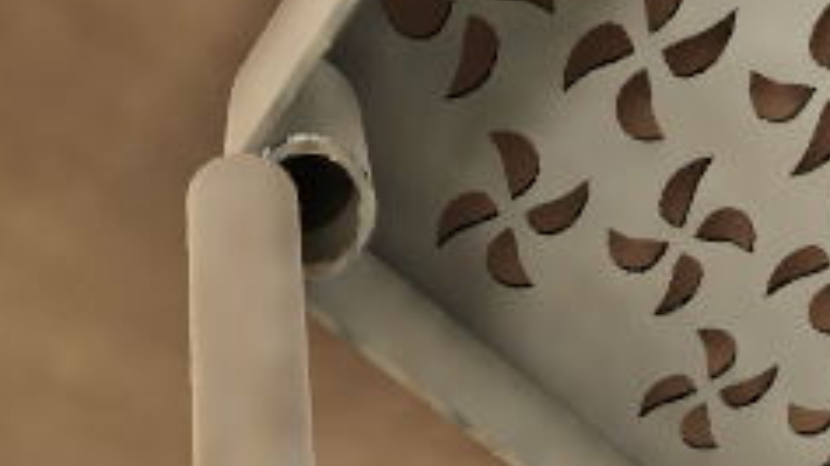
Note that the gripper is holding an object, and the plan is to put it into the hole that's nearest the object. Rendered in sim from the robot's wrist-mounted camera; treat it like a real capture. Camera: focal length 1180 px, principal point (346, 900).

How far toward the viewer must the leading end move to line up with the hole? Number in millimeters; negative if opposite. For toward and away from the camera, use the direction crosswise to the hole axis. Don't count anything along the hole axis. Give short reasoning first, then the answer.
Leading end at (242, 200), hole at (307, 212)
Gap along the axis ≈ 7.6 mm
Pushed straight in, it lands at (242, 169)
Its miss has a component of 45.8 px toward the viewer
Scale that way ≈ 9.28 px/mm
Offset = 45.8 / 9.28 = 4.9 mm
Answer: -4.9
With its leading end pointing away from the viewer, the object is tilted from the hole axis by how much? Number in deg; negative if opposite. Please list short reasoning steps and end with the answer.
Leading end at (242, 200)
20 mm back along its center line: (249, 349)
If it were straight, that would be at (245, 290)
The difference has a component of 64.2 px away from the viewer
At about 9.6 px/mm, that's 64.2 / 9.6 = 6.7 mm
Its back end leans asin(6.7 / 20) = 20° that way, so its leading end points toward the viewer
Answer: -20
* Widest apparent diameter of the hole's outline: 112 px
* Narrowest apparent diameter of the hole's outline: 104 px
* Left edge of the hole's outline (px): (254, 215)
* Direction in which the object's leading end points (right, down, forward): [-0.06, -0.96, 0.29]
